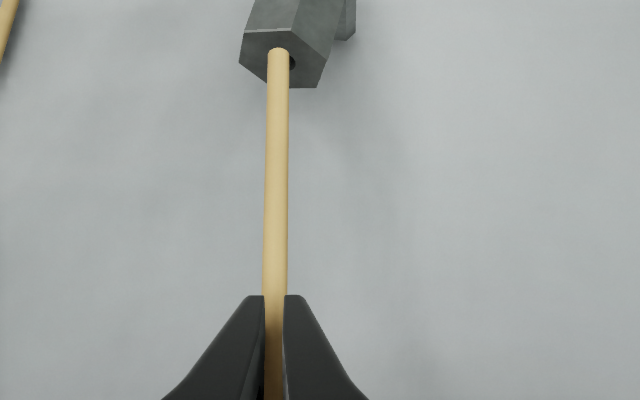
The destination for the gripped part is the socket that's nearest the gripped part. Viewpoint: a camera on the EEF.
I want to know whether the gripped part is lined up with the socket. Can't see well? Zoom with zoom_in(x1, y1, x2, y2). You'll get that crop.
zoom_in(180, 0, 380, 200)
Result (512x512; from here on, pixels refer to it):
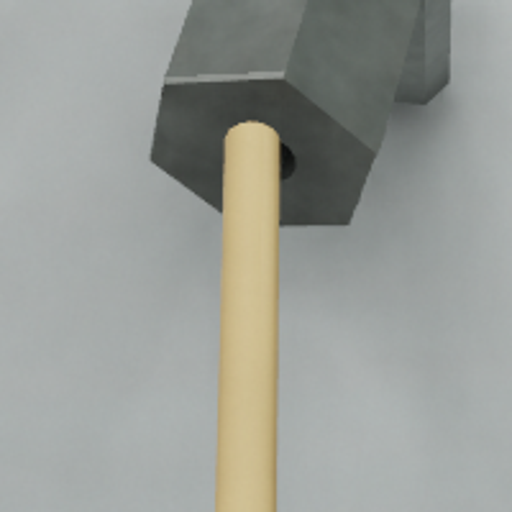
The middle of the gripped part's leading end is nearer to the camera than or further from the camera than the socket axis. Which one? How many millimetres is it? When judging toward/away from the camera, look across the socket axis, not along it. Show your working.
Leading end at [252, 137], socket at [260, 157]
Gap along the axis ≈ 5.1 mm
Pushed straight in, it lands at [266, 93]
Its miss has a component of 62.6 px nearer to the camera
Scale that way ≈ 7.11 px/mm
Offset = 62.6 / 7.11 = 8.8 mm
=> nearer, 8.8 mm
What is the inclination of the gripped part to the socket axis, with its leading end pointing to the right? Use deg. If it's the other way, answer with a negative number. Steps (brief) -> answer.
Leading end at [252, 137]
30 mm back along its center line: [247, 437]
If it were straight, that would be at [159, 429]
The difference has a component of 86.4 px to the right
At about 12.86 px/mm, that's 86.4 / 12.86 = 6.7 mm
Its back end leans asin(6.7 / 30) = 13° that way, so its leading end points to the left
=> -13
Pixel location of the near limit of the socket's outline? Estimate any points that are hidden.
[267, 134]
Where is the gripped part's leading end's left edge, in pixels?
[225, 133]
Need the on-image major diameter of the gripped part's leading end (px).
55 px
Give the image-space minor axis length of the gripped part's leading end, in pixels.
36 px
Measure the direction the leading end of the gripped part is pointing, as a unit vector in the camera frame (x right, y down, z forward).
[-0.02, -0.88, 0.47]
